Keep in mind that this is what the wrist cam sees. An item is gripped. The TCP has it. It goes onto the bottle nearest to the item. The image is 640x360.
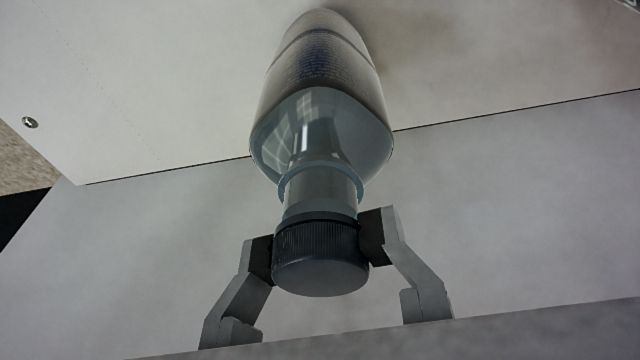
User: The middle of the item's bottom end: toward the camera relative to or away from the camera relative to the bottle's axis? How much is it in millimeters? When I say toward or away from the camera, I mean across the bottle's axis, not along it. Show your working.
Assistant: Leading end at (320, 237), bottle at (320, 223)
Gap along the axis ≈ 3.5 mm
Pushed straight on, it lands at (320, 230)
Its miss has a component of 7.1 px away from the camera
Scale that way ≈ 1.4 px/mm
Offset = 7.1 / 1.4 = 5.1 mm
So: 5.1 mm away

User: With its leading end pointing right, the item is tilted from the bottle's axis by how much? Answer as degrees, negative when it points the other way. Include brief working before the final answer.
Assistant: Leading end at (320, 237)
10 mm back along its center line: (320, 259)
If it were straight, that would be at (320, 258)
The difference has a component of 0.0 px right
At about 2.49 px/mm, that's 0.0 / 2.49 = 0.0 mm
Its tail end leans asin(0.0 / 10) = 0° that way
So: 0

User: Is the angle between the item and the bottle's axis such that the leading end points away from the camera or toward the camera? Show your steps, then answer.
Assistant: If it were straight, the item would be seen about 56° from end-on
It's seen about 60° from end-on
Its tail end leans 60 - 56 = 4° away from the camera, so its leading end points toward the camera
So: toward

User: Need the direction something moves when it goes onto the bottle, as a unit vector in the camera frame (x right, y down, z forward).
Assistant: [0.00, -0.72, 0.70]

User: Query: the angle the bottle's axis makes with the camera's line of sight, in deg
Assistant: 53

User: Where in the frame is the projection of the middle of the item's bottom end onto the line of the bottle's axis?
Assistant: (320, 230)
